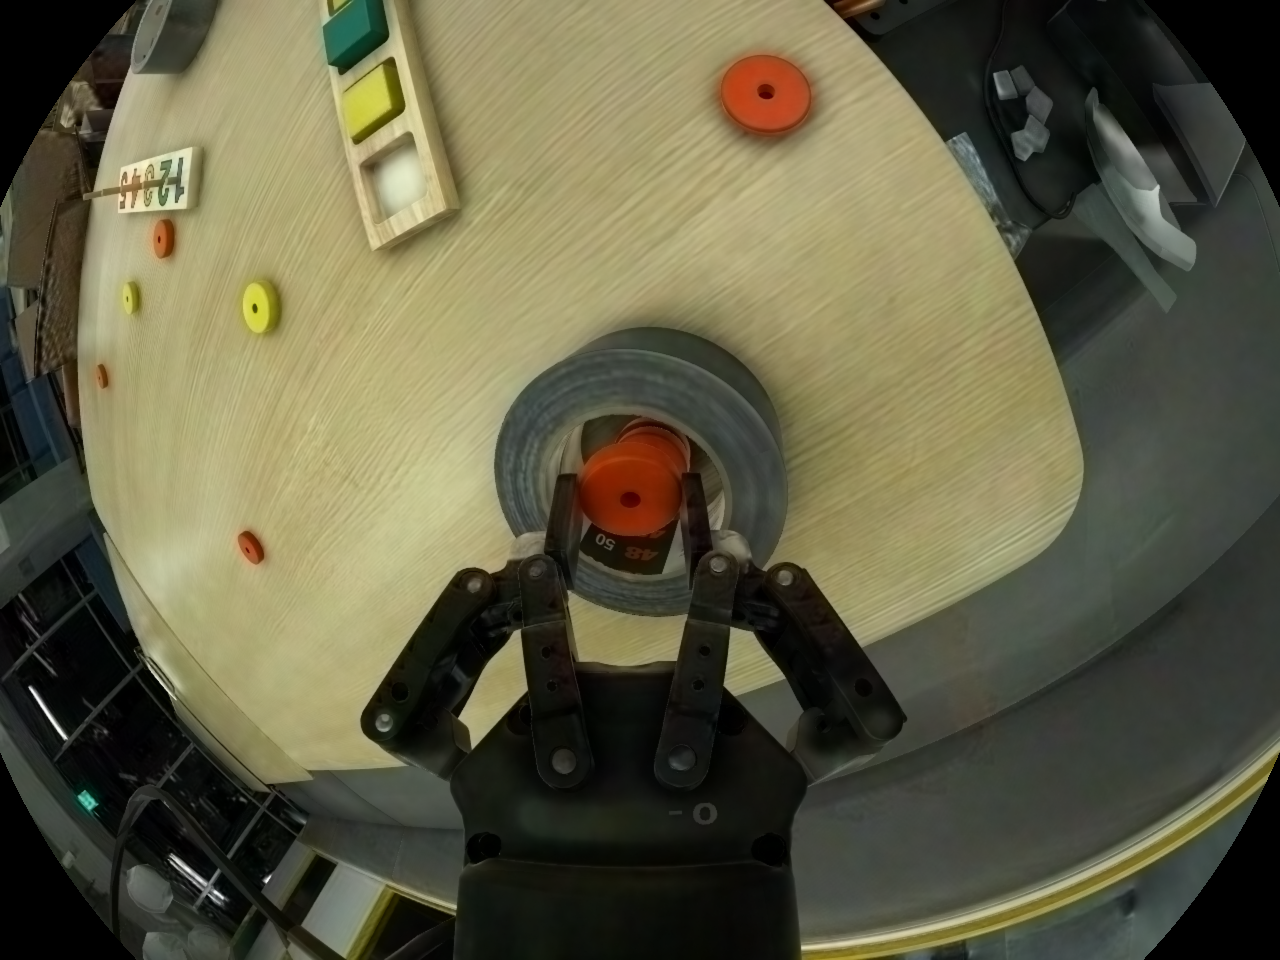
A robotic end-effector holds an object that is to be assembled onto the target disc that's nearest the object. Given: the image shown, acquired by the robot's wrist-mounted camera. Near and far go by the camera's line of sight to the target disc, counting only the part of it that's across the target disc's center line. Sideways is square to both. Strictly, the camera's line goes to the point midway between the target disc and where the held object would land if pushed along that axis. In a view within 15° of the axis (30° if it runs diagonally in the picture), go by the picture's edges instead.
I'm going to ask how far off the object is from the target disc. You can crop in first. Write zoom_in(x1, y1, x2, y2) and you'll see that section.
zoom_in(480, 290, 720, 530)
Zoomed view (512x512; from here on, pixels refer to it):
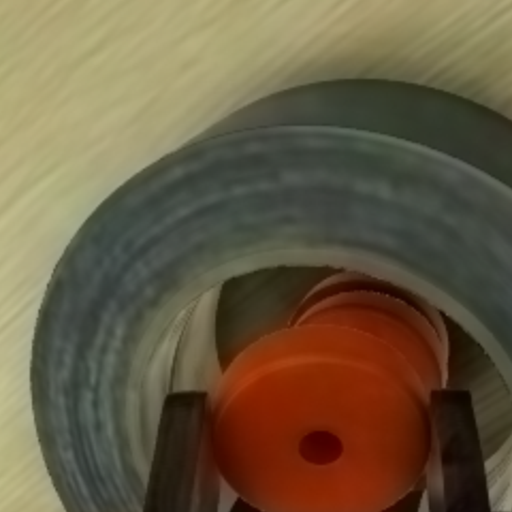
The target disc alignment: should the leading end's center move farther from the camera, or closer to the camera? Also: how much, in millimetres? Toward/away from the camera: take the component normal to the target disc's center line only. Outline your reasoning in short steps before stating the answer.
Leading end at (321, 410), target disc at (357, 385)
Gap along the axis ≈ 40.1 mm
Pushed straight on, it lands at (367, 323)
Its miss has a component of 59.6 px closer to the camera
Scale that way ≈ 4.22 px/mm
Offset = 59.6 / 4.22 = 14.1 mm
So: farther, 14.1 mm
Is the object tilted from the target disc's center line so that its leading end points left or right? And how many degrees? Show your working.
Leading end at (321, 410)
10 mm back along its center line: (320, 447)
If it were straight, that would be at (306, 438)
The difference has a component of 17.0 px right
At about 6.04 px/mm, that's 17.0 / 6.04 = 2.8 mm
Its back end leans asin(2.8 / 10) = 16° that way, so its leading end points left
So: left, 16°
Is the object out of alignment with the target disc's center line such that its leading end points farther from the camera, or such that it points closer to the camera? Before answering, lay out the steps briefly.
Leading end at (321, 410)
10 mm back along its center line: (320, 447)
If it were straight, that would be at (306, 438)
The difference has a component of 3.2 px farther from the camera
At about 5.09 px/mm, that's 3.2 / 5.09 = 0.6 mm
Its back end leans asin(0.6 / 10) = 3° that way, so its leading end points closer to the camera
So: closer
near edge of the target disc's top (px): (392, 316)
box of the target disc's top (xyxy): [276, 307, 441, 457]
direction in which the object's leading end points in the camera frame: [-0.01, -0.60, 0.80]
